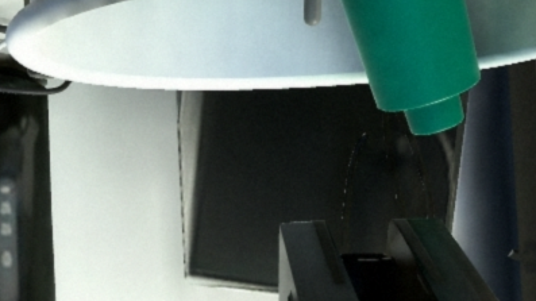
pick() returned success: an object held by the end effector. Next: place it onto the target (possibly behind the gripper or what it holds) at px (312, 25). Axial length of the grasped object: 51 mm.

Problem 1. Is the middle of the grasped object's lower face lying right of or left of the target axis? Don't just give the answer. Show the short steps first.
Leading end at [356, 256], target at [312, 25]
Gap along the axis ≈ 34.9 mm
Pushed straight on, it lands at [345, 22]
Its miss has a component of 33.1 px right
Scale that way ≈ 6.87 px/mm
Offset = 33.1 / 6.87 = 4.8 mm
Answer: Right

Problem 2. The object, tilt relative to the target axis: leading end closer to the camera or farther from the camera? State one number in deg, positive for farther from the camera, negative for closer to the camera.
-4

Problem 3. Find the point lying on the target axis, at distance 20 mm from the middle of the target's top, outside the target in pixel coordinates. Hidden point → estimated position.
[319, 158]

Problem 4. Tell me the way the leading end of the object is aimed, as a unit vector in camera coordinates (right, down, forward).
[-0.04, -0.99, -0.09]
